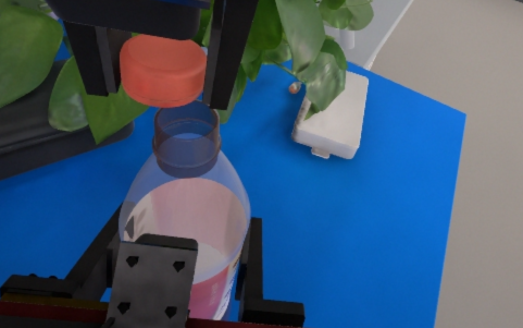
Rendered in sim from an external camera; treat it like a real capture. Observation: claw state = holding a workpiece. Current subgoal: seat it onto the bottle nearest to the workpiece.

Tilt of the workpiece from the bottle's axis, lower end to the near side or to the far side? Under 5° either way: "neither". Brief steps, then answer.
Lower end at [164, 83]
10 mm back along its center line: [165, 62]
If it were straight, that would be at [163, 62]
The difference has a component of 0.6 px to the far side
At about 1.58 px/mm, that's 0.6 / 1.58 = 0.4 mm
Its rear end leans asin(0.4 / 10) = 2° that way, so its lower end points to the near side
So: neither
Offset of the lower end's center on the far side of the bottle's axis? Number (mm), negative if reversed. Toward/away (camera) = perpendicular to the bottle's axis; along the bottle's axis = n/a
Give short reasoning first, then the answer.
Lower end at [164, 83], bottle at [187, 118]
Gap along the axis ≈ 11.3 mm
Pushed straight on, it lands at [165, 105]
Its miss has a component of 13.5 px to the far side
Scale that way ≈ 1.68 px/mm
Offset = 13.5 / 1.68 = 8.0 mm
So: 8.0
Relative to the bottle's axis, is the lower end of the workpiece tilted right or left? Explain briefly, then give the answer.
Lower end at [164, 83]
10 mm back along its center line: [165, 62]
If it were straight, that would be at [163, 62]
The difference has a component of 1.9 px right
At about 2.89 px/mm, that's 1.9 / 2.89 = 0.7 mm
Its rear end leans asin(0.7 / 10) = 4° that way, so its lower end points left
So: Left
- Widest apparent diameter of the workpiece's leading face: 82 px
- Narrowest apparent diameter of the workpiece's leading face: 46 px
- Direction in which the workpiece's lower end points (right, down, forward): [-0.26, 0.75, 0.61]
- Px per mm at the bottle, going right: 2.6
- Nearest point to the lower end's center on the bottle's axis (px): [187, 97]
